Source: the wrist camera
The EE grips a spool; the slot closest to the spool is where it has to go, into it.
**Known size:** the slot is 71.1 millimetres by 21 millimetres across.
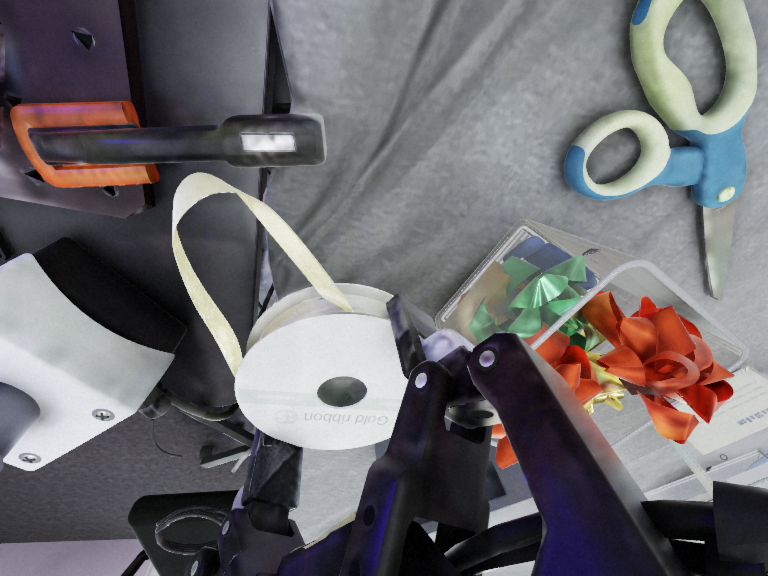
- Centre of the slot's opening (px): [447, 495]
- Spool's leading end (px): [382, 421]
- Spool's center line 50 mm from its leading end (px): [330, 362]
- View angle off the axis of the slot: 26.0 deg
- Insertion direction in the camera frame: [0.45, 0.73, 0.52]
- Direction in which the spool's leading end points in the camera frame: [0.44, 0.73, 0.53]
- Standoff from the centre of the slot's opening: 91.3 mm
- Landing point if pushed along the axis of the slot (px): [444, 491]
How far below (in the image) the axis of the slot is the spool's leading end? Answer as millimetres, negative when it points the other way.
-2.3
